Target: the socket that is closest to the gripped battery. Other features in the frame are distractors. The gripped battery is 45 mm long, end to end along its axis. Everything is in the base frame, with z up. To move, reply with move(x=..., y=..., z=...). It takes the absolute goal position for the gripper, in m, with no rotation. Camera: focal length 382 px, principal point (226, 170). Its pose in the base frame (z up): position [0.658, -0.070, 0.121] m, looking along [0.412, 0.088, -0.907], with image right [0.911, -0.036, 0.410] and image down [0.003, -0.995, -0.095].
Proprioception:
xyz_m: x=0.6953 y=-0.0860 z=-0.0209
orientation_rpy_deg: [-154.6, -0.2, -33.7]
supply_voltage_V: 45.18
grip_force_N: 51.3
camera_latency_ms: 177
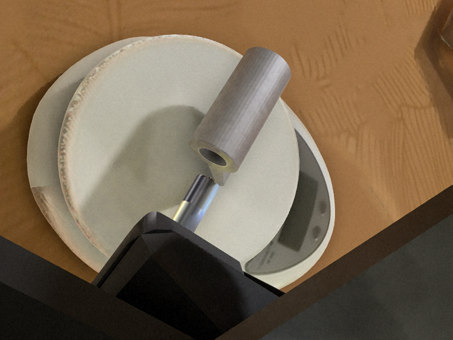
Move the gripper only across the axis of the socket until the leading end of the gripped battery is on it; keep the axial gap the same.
move(x=0.6909, y=-0.0830, z=-0.0139)
